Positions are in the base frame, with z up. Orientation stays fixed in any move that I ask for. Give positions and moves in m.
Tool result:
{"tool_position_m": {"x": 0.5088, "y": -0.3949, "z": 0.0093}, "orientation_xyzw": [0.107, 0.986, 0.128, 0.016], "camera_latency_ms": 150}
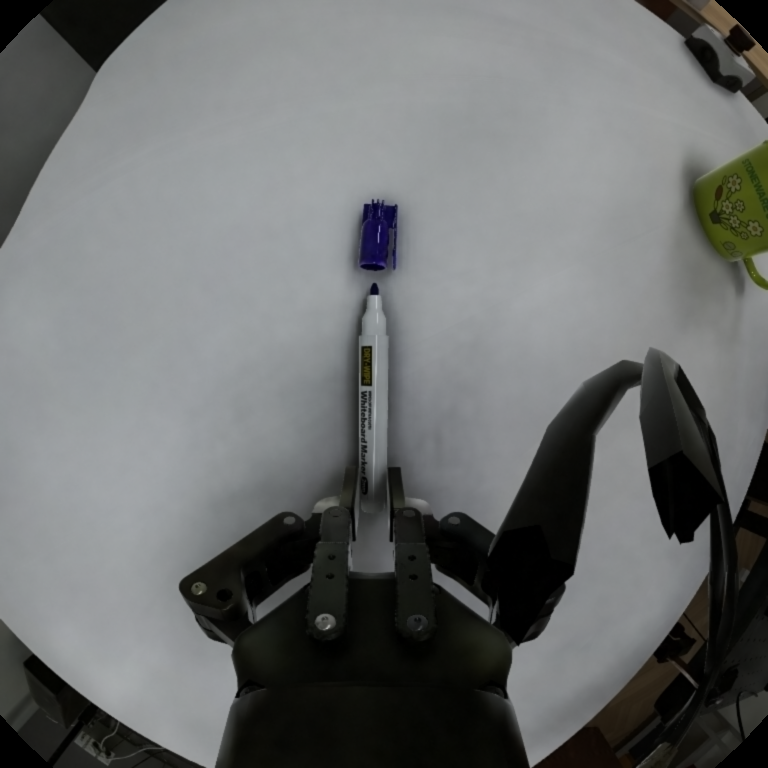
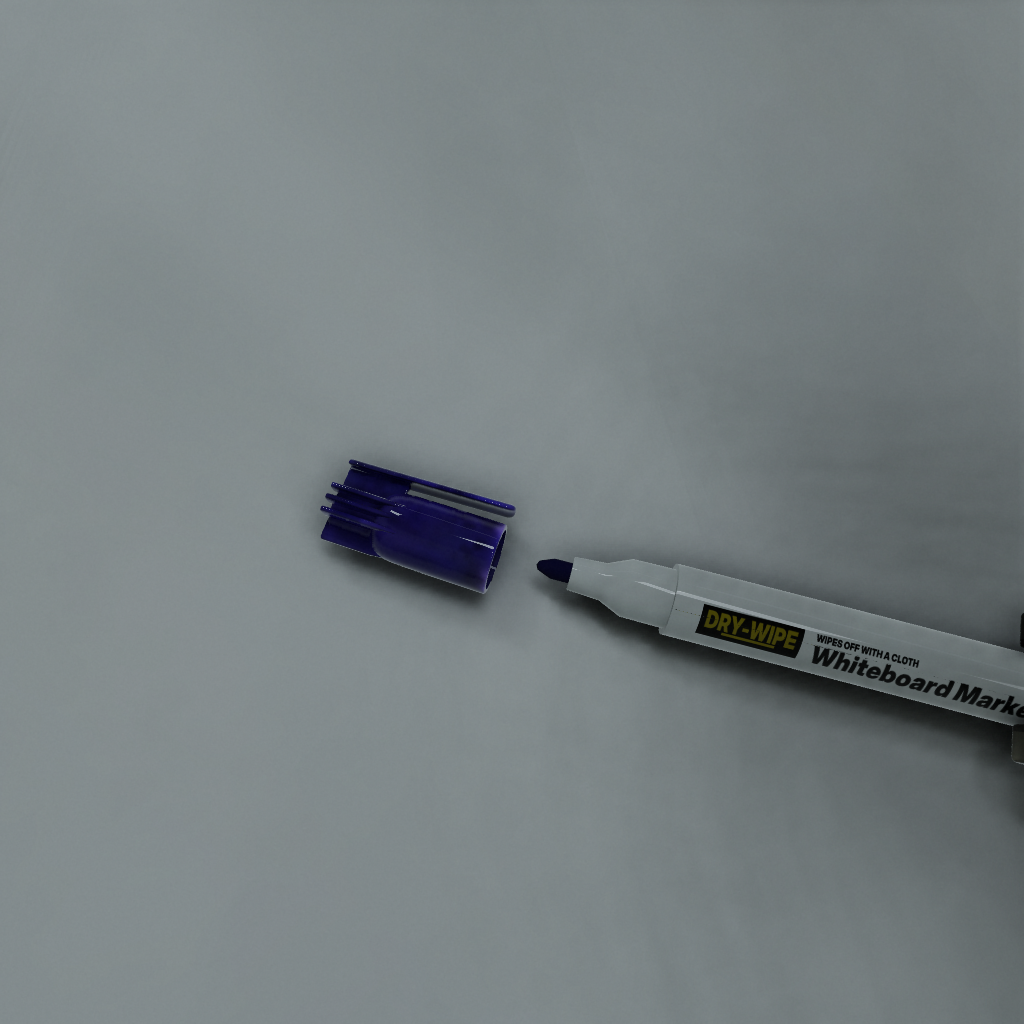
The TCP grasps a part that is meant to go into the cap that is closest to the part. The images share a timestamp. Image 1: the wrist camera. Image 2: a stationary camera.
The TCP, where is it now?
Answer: {"x": 0.5088, "y": -0.3949, "z": 0.0093}
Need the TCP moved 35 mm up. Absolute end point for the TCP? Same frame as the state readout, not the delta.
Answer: {"x": 0.5088, "y": -0.3949, "z": 0.0443}
